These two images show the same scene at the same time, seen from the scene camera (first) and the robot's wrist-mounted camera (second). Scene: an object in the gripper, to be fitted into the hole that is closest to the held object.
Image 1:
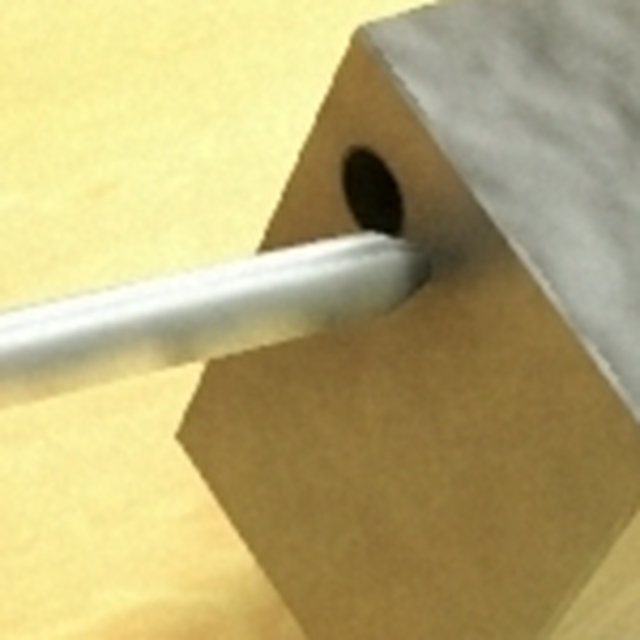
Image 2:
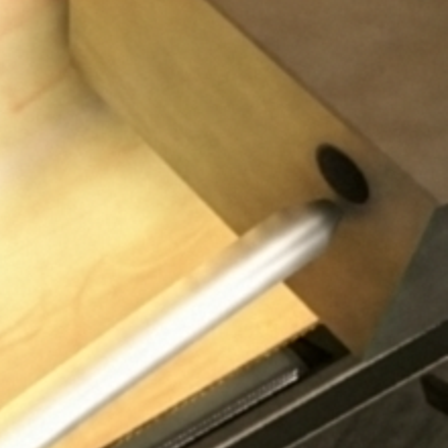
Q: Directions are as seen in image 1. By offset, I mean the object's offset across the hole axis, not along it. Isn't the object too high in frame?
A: No
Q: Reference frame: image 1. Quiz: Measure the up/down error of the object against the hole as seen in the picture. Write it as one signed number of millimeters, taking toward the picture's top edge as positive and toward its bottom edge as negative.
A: -6.1 mm
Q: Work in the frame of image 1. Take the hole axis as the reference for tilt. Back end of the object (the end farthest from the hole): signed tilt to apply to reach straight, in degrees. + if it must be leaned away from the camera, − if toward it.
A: 5°
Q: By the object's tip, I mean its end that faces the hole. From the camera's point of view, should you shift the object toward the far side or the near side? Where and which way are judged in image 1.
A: The far side
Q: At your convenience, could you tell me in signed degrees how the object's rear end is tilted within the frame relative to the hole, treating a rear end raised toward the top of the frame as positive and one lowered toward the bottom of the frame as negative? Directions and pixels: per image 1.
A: +8°
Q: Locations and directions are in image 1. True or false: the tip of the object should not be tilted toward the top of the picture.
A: False
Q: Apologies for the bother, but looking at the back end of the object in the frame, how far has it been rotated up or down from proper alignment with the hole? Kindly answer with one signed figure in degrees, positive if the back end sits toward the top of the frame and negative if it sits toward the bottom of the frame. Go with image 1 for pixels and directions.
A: +8°
